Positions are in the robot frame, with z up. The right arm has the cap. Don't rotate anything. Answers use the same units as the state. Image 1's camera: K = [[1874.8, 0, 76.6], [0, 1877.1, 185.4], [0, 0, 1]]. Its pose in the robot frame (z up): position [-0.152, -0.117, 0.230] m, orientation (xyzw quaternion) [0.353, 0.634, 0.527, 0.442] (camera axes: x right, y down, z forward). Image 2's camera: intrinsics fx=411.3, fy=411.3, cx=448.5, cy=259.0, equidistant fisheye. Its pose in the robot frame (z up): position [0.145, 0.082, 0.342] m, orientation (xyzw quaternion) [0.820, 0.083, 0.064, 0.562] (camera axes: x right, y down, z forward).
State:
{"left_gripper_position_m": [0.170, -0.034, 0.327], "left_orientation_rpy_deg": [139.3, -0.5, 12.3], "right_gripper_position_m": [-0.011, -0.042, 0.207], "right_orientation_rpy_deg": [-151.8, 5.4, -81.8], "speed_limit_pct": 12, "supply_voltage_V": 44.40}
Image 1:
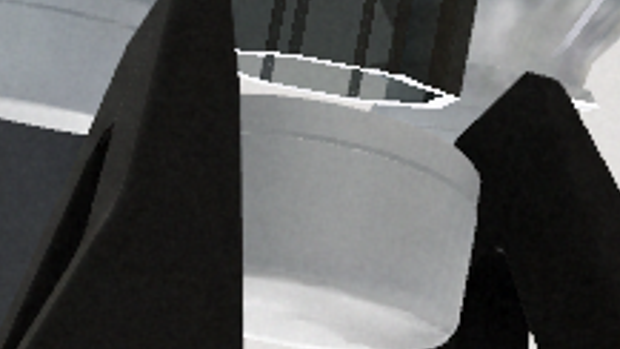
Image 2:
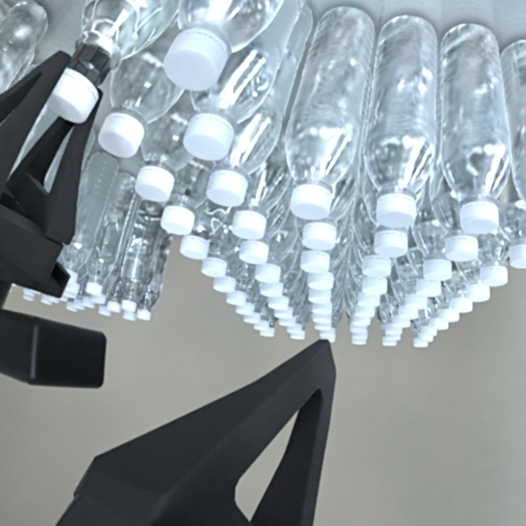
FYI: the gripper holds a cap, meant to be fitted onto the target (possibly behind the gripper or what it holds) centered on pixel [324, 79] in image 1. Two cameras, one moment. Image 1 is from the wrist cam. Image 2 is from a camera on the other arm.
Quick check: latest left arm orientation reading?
[139.3, -0.5, 12.3]
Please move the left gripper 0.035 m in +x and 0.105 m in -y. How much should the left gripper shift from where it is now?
[0.035, -0.105, 0.000]
